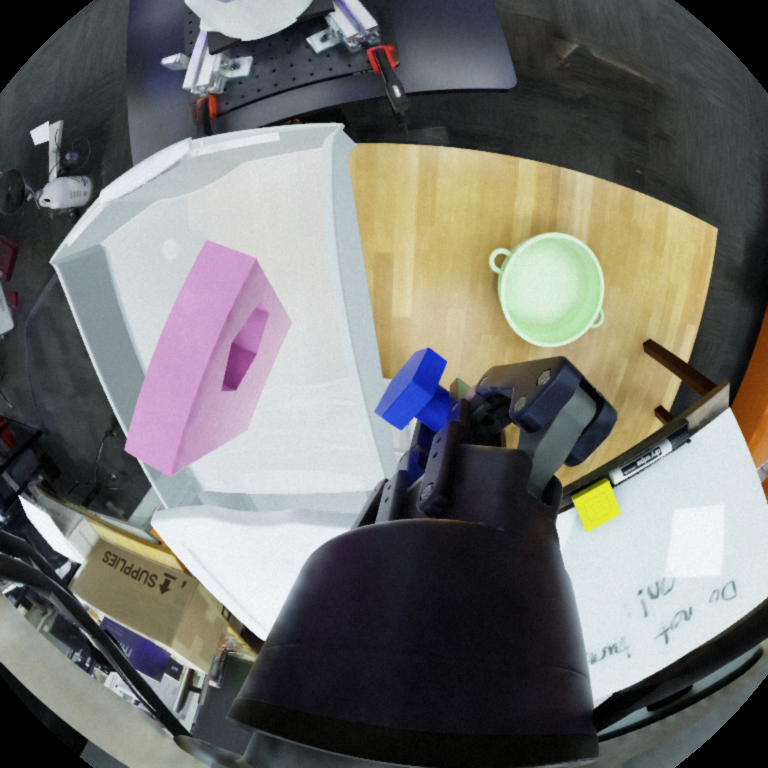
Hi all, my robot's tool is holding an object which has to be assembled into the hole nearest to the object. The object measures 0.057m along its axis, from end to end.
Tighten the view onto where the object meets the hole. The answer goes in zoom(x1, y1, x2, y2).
zoom(190, 130, 580, 520)
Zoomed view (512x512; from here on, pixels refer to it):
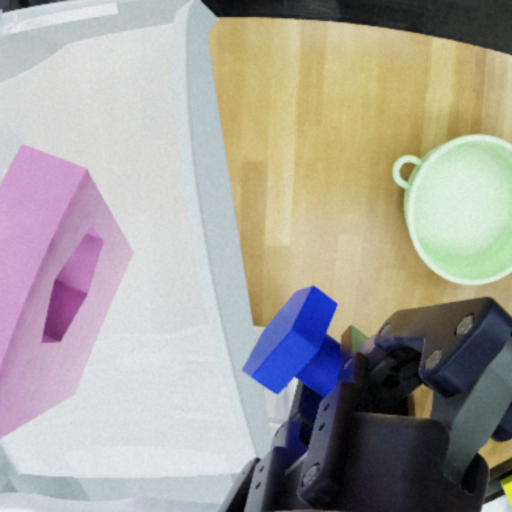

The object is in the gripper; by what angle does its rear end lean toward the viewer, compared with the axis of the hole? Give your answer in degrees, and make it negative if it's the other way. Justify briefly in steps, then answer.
Leading end at [275, 329]
30 mm back along its center line: [331, 370]
If it were straight, that would be at [338, 357]
The difference has a component of 0.1 px away from the viewer
At about 0.8 px/mm, that's 0.1 / 0.8 = 0.1 mm
Its rear end leans asin(0.1 / 30) = 0° that way
=> 0

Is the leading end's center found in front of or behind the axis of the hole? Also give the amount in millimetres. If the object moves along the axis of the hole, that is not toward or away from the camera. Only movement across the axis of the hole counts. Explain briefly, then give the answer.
Leading end at [275, 329], hole at [73, 287]
Gap along the axis ≈ 78.8 mm
Pushed straight in, it lands at [98, 253]
Its miss has a component of 9.1 px away from the viewer
Scale that way ≈ 0.64 px/mm
Offset = 9.1 / 0.64 = 14.2 mm
=> Behind, 14.2 mm

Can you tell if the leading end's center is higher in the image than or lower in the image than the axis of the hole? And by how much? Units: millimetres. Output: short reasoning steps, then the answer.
Leading end at [275, 329], hole at [73, 287]
Gap along the axis ≈ 78.8 mm
Pushed straight in, it lands at [98, 253]
Its miss has a component of 41.3 px toward the top of the picture
Scale that way ≈ 2.58 px/mm
Offset = 41.3 / 2.58 = 16.0 mm
=> Higher, 16.0 mm
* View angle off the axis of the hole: 75°
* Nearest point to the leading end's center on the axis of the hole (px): [265, 370]
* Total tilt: 12°
